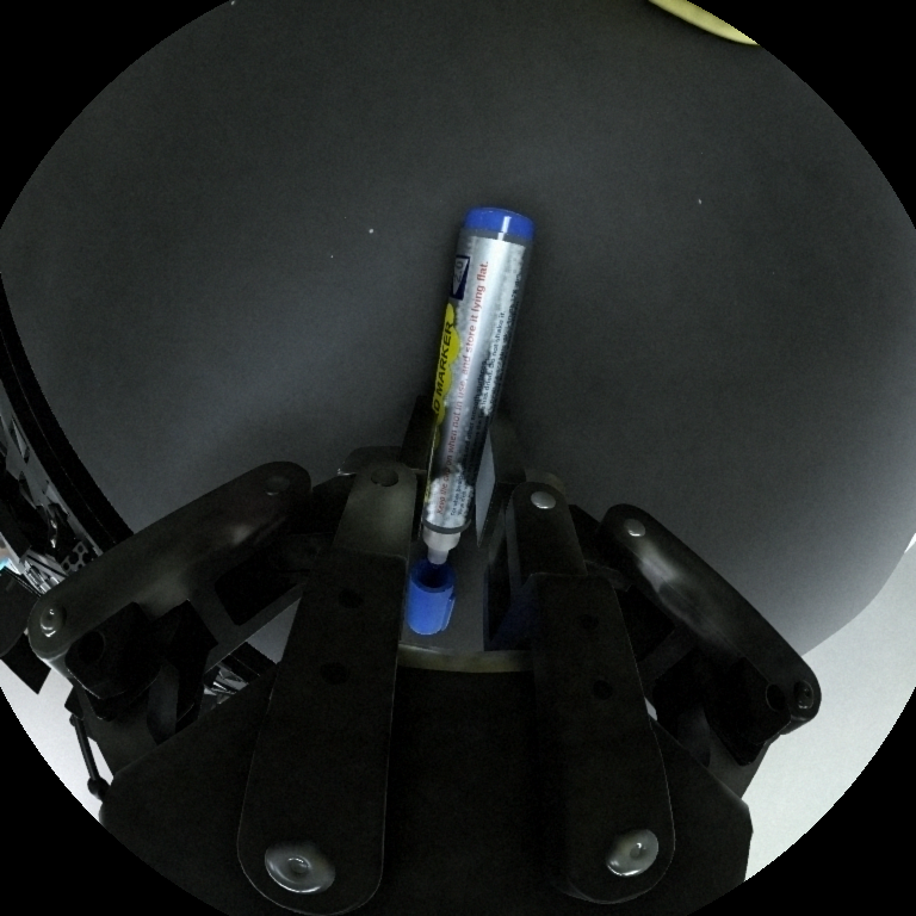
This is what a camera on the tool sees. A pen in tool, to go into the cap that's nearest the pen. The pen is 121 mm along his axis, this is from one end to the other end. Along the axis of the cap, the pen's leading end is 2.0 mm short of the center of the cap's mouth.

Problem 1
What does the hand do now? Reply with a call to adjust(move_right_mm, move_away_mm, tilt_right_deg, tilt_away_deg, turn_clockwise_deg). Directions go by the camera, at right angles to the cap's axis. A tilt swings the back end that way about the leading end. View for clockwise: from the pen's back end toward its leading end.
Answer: adjust(-0.4, -2.0, 0, 0, 0)
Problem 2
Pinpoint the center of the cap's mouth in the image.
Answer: (433, 574)
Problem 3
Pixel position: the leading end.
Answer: (435, 567)
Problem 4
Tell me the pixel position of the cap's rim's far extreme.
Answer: (435, 561)
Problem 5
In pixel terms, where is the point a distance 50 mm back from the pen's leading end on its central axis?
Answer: (455, 460)
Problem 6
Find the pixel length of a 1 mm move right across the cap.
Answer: 2.6
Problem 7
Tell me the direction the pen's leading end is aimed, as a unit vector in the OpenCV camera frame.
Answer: [-0.16, 0.83, 0.53]
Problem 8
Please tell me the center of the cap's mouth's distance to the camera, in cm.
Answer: 13.9 cm
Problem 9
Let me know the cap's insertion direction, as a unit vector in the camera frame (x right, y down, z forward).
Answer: [-0.15, 0.84, 0.52]
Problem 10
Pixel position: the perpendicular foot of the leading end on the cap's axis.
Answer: (433, 571)
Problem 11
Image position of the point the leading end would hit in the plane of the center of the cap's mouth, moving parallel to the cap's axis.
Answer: (434, 570)
